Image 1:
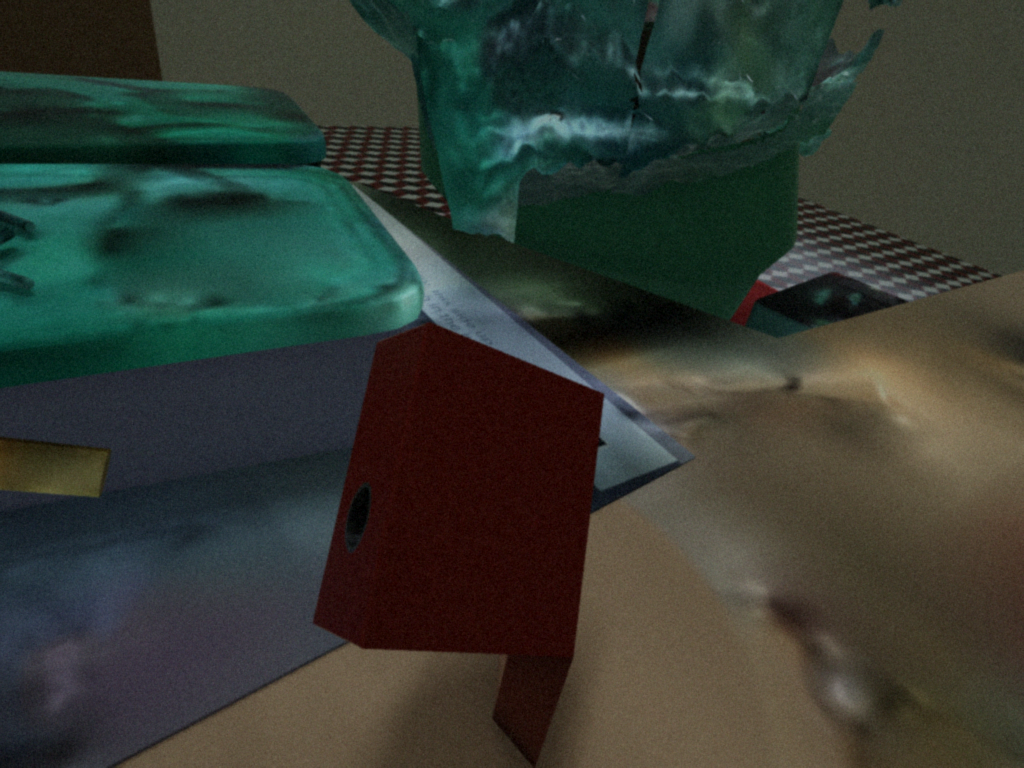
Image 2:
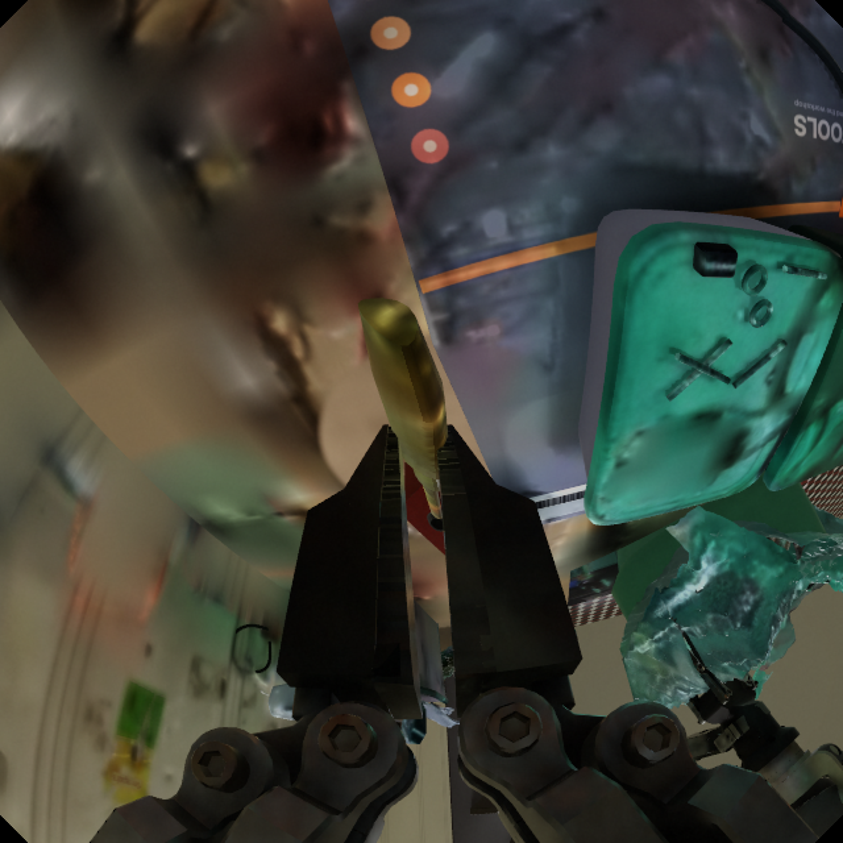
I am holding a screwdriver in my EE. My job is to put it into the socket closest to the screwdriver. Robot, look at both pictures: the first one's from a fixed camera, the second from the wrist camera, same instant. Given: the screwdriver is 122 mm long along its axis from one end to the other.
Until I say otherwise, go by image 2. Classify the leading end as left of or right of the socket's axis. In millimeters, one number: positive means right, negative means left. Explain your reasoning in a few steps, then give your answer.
Leading end at (436, 512), socket at (437, 521)
Gap along the axis ≈ 36.8 mm
Pushed straight in, it lands at (437, 520)
Its miss has a component of 0.6 px right
Scale that way ≈ 1.99 px/mm
Offset = 0.6 / 1.99 = 0.3 mm
=> +0.3
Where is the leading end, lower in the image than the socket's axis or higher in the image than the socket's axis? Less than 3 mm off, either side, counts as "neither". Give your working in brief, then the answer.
Leading end at (436, 512), socket at (437, 521)
Gap along the axis ≈ 36.8 mm
Pushed straight in, it lands at (437, 520)
Its miss has a component of 0.8 px up in the image
Scale that way ≈ 1.96 px/mm
Offset = 0.8 / 1.96 = 0.4 mm
=> neither
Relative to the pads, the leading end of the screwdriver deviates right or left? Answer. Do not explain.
Right
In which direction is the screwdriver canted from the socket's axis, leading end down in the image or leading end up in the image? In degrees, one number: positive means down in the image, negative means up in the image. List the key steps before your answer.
Leading end at (436, 512)
50 mm back along its center line: (429, 478)
If it were straight, that would be at (433, 494)
The difference has a component of 16.6 px up in the image
At about 3.37 px/mm, that's 16.6 / 3.37 = 4.9 mm
Its back end leans asin(4.9 / 50) = 6° that way, so its leading end points down in the image
=> +6
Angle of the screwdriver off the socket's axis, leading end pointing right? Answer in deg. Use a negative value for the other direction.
+1
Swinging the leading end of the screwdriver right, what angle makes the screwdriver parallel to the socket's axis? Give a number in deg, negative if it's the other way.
-1
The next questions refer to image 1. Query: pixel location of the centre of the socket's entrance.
(357, 516)
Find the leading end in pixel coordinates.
(107, 473)
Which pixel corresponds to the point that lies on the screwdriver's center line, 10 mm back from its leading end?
(14, 463)
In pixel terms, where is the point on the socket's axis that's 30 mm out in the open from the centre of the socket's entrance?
(163, 482)
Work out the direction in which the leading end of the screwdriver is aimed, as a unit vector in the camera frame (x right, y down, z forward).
[0.81, 0.20, 0.55]
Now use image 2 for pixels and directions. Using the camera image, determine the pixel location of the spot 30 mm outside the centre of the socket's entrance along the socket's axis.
(436, 515)
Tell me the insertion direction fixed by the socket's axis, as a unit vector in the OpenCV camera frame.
[0.06, 0.33, 0.94]
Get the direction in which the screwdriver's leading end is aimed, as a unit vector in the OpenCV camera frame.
[0.08, 0.42, 0.90]
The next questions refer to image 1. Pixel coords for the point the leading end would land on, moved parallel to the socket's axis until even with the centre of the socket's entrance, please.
(356, 517)
